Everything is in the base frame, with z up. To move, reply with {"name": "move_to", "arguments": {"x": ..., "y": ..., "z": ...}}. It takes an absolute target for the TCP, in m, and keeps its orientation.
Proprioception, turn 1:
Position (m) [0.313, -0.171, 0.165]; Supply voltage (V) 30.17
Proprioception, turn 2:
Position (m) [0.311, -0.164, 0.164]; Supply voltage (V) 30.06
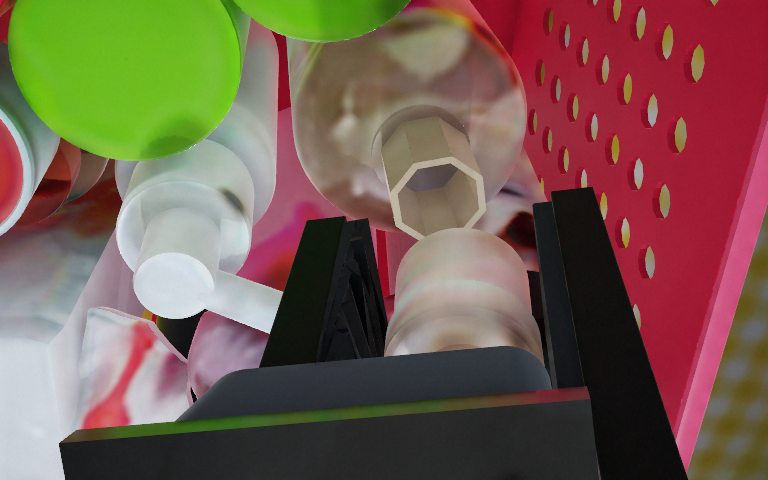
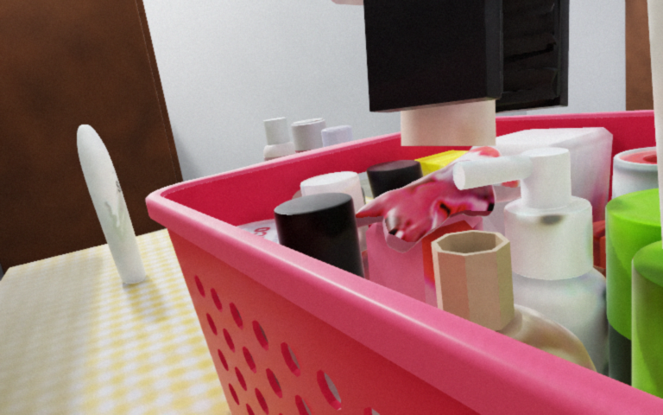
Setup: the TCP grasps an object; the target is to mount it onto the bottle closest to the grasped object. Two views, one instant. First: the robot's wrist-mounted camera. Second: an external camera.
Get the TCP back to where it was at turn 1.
{"name": "move_to", "arguments": {"x": 0.313, "y": -0.171, "z": 0.165}}
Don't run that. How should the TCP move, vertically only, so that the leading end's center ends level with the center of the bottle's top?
{"name": "move_to", "arguments": {"x": 0.311, "y": -0.164, "z": 0.138}}
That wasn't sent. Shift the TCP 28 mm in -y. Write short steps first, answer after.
Now at [0.311, -0.164, 0.164]
Move by [0.000, -0.028, 0.000]
x: 0.311 + 0.000 = 0.311
y: -0.164 - 0.028 = -0.192
z: 0.164 + 0.000 = 0.164
So: {"name": "move_to", "arguments": {"x": 0.311, "y": -0.192, "z": 0.164}}
